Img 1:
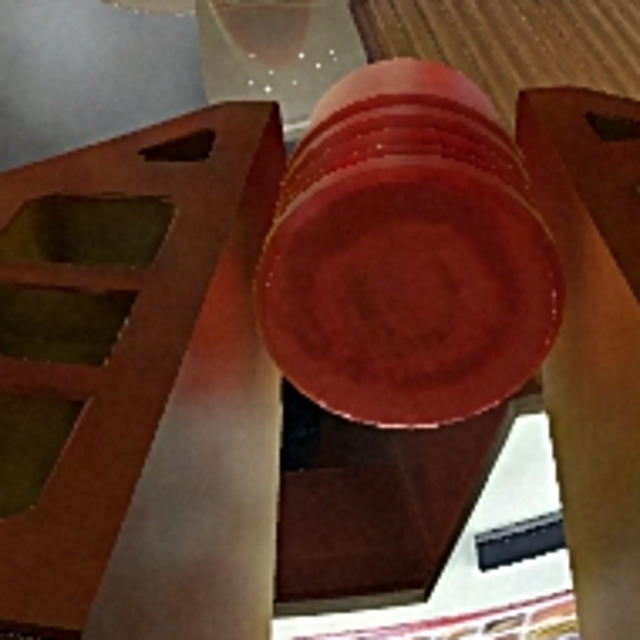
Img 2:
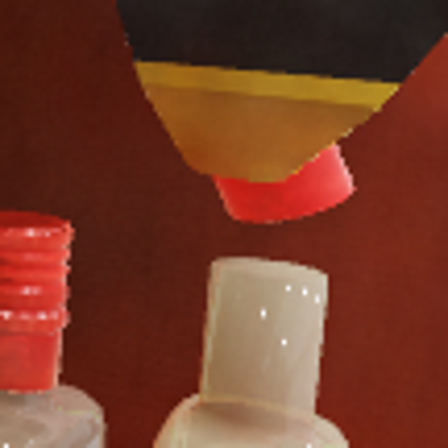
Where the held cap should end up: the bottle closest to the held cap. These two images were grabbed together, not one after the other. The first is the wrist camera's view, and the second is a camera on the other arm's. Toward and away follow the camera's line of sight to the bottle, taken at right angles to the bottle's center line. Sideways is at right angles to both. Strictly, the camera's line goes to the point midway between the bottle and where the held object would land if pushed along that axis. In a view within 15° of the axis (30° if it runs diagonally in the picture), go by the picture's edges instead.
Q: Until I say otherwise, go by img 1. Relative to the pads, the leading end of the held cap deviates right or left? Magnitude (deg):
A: right, 1 degree

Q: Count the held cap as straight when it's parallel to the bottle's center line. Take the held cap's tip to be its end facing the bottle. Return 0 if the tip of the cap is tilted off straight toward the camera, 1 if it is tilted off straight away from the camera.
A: 1

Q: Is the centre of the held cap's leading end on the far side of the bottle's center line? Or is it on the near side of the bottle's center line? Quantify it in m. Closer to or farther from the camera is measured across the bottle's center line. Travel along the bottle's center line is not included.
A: far side, 0.004 m

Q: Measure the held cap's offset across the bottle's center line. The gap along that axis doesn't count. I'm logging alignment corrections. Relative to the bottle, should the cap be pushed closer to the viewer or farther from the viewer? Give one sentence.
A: It should be pushed closer to the viewer.
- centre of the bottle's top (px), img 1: [286, 77]
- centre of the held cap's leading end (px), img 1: [404, 151]
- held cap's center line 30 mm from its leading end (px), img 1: [408, 273]
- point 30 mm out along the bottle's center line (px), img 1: [334, 267]
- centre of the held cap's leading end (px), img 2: [290, 202]
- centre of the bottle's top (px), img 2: [267, 269]
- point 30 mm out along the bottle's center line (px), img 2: [281, 124]
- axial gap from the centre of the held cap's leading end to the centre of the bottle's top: 0.013 m
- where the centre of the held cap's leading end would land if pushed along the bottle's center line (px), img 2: [284, 261]
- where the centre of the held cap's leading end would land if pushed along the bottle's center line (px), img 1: [378, 82]
